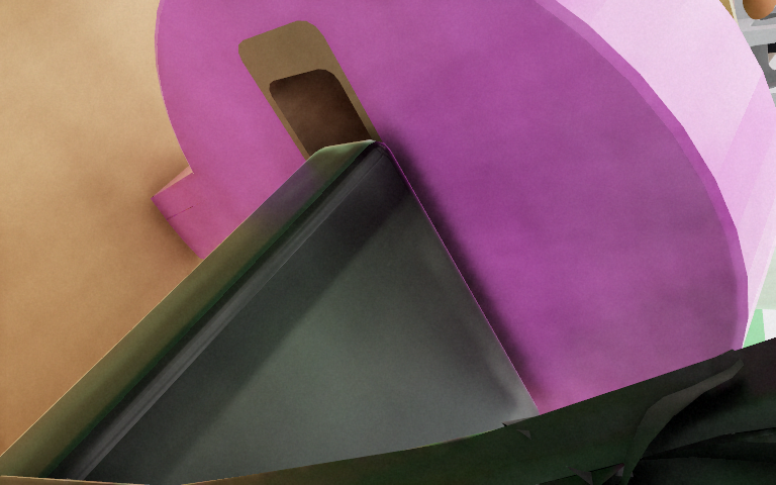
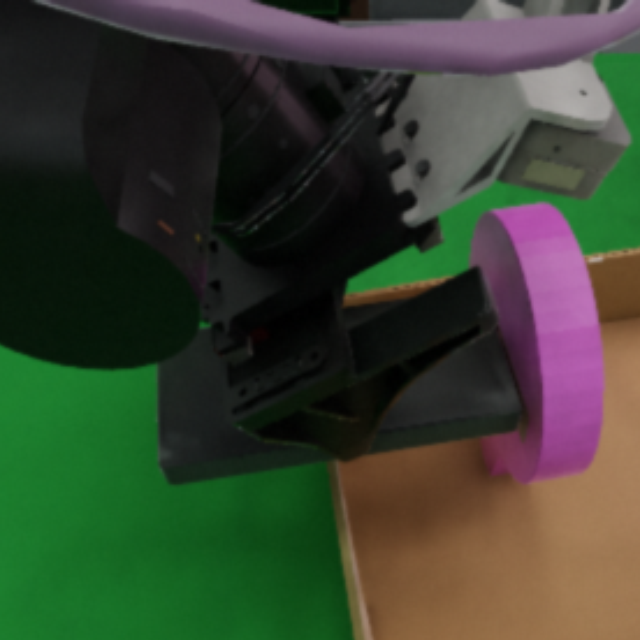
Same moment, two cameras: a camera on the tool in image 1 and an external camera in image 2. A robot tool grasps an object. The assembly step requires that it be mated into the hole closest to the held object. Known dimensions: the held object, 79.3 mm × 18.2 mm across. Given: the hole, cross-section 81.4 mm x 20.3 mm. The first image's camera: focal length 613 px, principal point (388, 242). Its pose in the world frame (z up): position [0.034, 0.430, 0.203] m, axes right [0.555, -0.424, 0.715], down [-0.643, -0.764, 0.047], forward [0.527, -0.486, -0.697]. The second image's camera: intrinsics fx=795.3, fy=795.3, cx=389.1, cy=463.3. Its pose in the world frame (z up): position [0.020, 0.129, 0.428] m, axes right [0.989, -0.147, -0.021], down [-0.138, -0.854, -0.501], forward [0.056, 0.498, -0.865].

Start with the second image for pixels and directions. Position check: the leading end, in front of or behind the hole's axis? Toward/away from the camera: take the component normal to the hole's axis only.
In front

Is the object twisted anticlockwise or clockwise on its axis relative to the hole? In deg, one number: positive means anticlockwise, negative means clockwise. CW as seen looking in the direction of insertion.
+2

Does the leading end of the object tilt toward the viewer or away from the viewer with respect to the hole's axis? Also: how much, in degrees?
0 deg

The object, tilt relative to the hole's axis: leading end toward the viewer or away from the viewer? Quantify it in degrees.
0 deg

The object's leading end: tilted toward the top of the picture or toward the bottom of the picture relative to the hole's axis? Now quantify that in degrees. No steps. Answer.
1 deg down

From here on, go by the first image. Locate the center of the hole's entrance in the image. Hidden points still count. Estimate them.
(394, 240)

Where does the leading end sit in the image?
(445, 291)

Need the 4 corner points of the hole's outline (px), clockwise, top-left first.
(263, 83), (330, 65), (502, 370), (436, 355)

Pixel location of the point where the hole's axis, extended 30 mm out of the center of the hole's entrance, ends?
(310, 345)

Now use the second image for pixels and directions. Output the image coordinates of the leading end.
(501, 356)

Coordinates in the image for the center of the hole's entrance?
(499, 351)

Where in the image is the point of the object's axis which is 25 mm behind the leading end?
(450, 364)

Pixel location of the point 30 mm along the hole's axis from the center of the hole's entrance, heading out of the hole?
(441, 360)

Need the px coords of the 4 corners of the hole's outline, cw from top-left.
(481, 277), (524, 405), (519, 429), (479, 304)

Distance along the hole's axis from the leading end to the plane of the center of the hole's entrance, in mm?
3.2 mm

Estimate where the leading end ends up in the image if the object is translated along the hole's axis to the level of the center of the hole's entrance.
(507, 355)

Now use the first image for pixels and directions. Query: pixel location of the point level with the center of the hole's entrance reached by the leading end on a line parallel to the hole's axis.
(453, 281)

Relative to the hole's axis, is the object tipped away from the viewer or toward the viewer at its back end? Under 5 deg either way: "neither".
neither
